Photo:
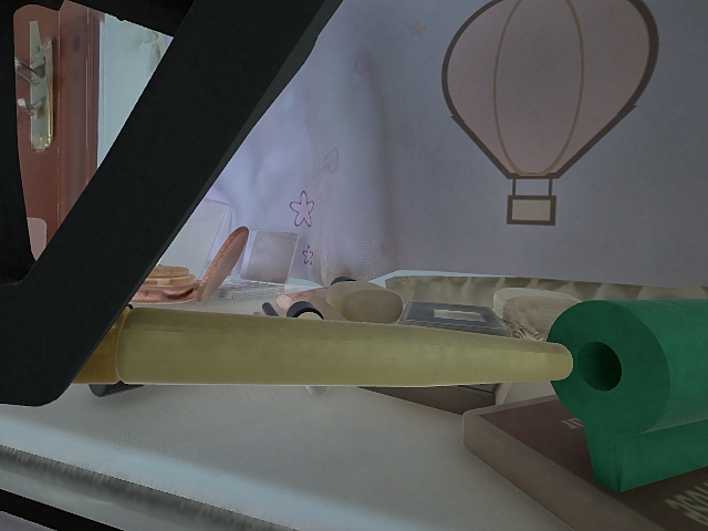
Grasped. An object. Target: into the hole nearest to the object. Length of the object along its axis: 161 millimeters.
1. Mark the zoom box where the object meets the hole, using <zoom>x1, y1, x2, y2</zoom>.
<zoom>340, 211, 660, 531</zoom>
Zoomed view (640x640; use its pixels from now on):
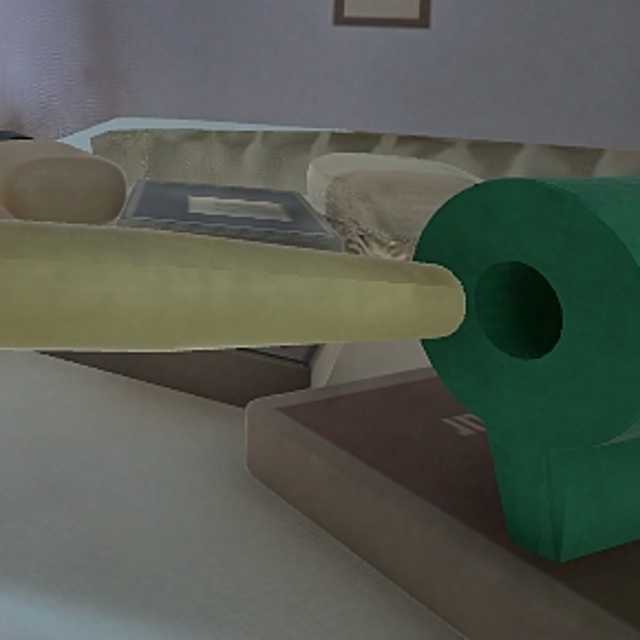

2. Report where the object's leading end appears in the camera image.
[444, 300]

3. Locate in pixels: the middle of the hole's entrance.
[516, 309]

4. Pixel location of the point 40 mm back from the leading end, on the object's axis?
[85, 289]

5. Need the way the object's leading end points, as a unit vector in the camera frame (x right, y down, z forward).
[0.95, 0.10, 0.31]

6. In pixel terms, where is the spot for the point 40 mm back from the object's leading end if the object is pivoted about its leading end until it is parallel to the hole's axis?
[100, 334]

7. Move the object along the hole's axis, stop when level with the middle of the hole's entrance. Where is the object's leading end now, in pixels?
[525, 292]

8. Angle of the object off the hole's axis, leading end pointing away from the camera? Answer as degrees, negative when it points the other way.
-3

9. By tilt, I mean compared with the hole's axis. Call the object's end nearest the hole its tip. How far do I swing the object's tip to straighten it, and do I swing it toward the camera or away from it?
3°, away from the camera

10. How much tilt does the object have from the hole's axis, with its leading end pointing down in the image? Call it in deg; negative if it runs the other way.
+6

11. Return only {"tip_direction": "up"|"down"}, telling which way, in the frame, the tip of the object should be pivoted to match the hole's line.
{"tip_direction": "up"}

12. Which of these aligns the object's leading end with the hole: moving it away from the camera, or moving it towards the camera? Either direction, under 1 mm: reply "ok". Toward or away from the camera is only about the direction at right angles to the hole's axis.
away

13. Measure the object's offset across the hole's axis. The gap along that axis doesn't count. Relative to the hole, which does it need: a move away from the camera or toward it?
away

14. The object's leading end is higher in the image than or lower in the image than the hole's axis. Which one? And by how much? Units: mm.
higher, 1.7 mm

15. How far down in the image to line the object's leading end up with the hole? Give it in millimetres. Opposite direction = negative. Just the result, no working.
+1.7
